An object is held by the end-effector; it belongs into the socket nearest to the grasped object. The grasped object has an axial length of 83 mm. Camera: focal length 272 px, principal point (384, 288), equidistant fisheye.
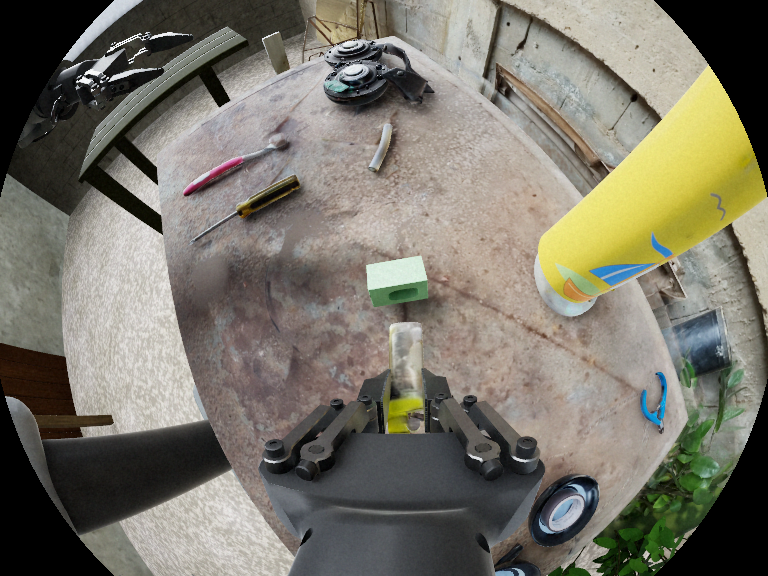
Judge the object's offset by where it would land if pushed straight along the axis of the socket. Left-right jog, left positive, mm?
-3 mm

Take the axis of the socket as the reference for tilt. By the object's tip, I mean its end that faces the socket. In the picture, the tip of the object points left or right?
right

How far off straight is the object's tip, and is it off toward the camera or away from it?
4.8°, away from the camera

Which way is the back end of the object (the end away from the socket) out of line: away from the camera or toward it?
Toward it

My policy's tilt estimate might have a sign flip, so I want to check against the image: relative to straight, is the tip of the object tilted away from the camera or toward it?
The tip is tilted away from the camera.
